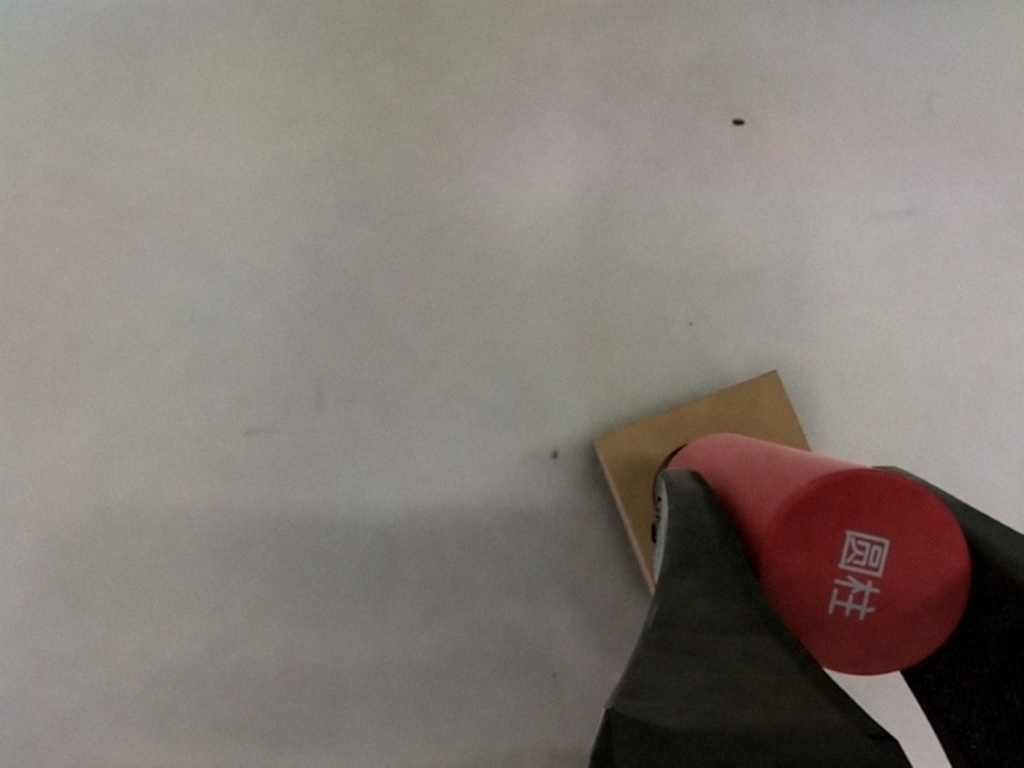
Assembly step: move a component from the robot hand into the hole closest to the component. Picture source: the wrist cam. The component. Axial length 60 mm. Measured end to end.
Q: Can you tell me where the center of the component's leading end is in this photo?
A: (723,495)
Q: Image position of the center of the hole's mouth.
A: (709,494)
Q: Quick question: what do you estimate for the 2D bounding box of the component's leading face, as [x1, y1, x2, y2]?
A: [660, 433, 788, 557]
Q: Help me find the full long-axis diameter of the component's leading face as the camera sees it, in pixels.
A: 128 px
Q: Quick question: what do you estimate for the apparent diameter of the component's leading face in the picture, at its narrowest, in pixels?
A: 124 px
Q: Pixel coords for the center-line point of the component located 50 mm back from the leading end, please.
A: (821,556)
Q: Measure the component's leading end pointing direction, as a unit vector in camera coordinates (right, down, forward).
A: [0.03, -0.02, 1.00]
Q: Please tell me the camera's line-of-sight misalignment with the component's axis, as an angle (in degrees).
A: 19°
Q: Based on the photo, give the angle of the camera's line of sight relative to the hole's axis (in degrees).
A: 12°
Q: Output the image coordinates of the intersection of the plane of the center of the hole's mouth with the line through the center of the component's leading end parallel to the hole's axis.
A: (700,488)
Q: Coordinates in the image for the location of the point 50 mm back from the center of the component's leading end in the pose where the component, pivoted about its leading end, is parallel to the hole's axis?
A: (799,518)
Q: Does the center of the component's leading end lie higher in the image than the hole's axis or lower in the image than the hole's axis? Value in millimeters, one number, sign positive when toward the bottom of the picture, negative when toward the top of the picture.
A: -1.7
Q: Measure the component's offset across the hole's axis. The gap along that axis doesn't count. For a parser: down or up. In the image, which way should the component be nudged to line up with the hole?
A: down
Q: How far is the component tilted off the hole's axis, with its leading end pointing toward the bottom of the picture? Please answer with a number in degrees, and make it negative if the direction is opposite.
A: -7
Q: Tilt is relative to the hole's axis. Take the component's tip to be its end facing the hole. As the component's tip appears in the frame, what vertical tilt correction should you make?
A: Tip tilted down
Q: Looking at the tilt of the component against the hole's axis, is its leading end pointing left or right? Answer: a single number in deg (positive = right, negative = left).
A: -4
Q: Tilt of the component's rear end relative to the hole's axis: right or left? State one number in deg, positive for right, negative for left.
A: 4
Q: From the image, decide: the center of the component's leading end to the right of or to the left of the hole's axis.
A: left
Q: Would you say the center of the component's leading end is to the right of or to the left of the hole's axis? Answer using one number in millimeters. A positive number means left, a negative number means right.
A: 2.4
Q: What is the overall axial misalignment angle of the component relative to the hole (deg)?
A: 8°
